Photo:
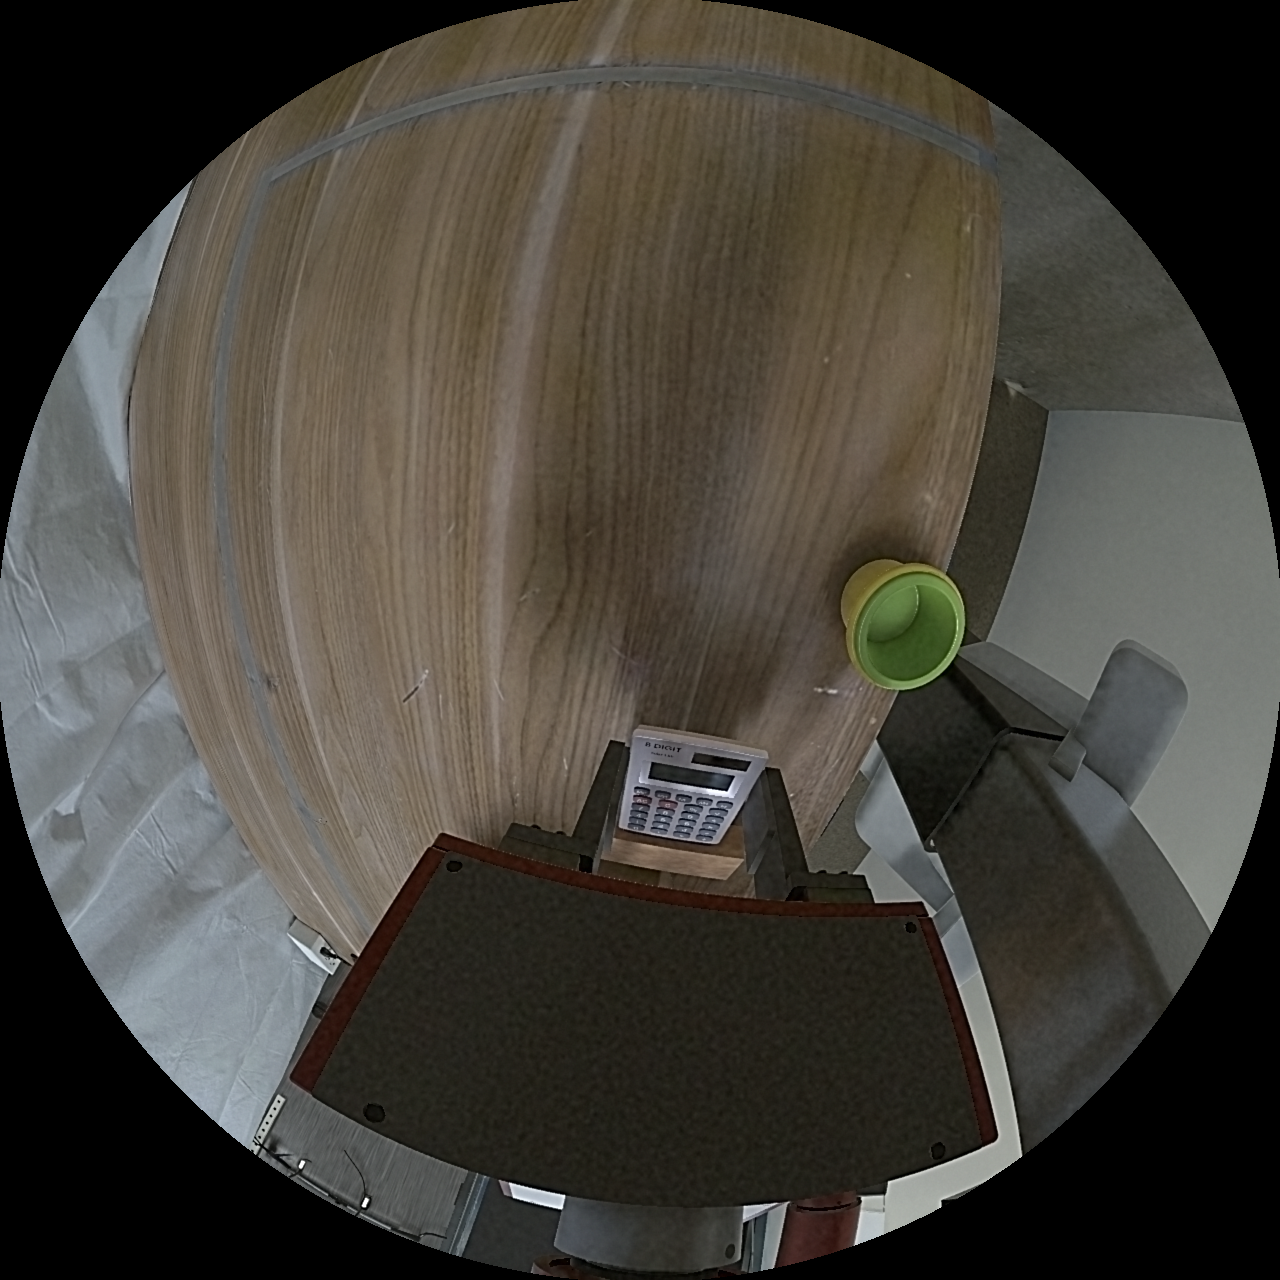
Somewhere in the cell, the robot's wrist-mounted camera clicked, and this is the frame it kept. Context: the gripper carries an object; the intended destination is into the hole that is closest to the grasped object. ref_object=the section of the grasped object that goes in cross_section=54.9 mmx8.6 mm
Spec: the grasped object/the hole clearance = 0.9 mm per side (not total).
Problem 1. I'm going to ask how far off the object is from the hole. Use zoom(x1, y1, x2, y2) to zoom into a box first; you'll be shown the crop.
zoom(540, 670, 740, 870)
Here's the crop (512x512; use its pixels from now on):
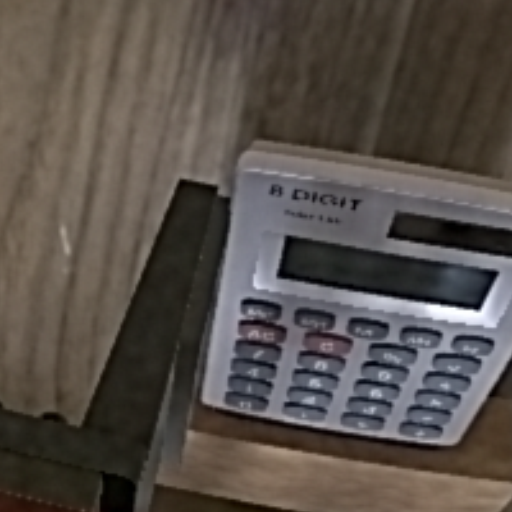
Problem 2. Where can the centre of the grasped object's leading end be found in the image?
(329, 417)
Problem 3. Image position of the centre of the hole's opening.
(331, 413)
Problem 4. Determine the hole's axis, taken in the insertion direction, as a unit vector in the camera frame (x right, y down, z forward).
[-0.07, 0.72, 0.69]
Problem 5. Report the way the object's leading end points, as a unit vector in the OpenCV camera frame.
[-0.10, 0.75, 0.65]
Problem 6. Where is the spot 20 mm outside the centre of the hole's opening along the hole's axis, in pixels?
(343, 379)
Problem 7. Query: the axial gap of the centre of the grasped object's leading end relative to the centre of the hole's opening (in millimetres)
8.2 mm
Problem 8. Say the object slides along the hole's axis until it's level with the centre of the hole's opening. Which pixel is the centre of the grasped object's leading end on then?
(324, 430)
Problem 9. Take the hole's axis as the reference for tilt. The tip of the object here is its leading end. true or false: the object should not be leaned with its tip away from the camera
false
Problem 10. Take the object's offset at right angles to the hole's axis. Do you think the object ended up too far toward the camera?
Yes
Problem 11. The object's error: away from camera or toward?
Toward the camera.
